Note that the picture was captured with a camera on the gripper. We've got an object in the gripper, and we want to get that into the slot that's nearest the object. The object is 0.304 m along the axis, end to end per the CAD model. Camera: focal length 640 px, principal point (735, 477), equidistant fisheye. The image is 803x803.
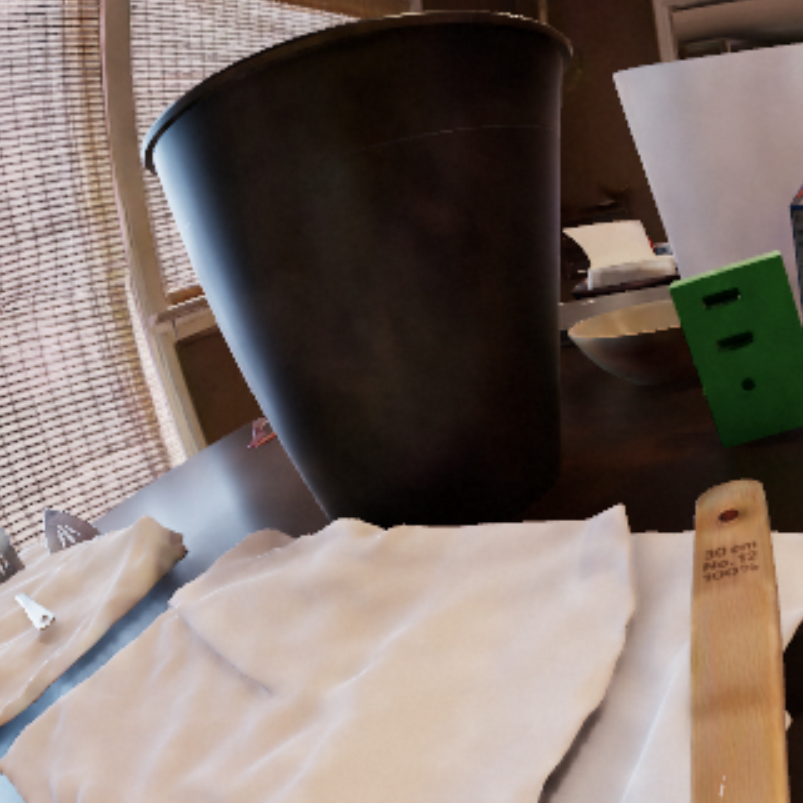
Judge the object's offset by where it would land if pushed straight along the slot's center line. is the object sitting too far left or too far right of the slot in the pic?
too far left

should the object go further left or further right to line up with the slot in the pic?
further right

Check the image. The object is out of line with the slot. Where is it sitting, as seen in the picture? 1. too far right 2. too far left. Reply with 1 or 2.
2

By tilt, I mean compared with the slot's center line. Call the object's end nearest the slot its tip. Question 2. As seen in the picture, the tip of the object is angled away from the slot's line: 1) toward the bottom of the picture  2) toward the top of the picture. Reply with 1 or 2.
2

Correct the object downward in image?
No
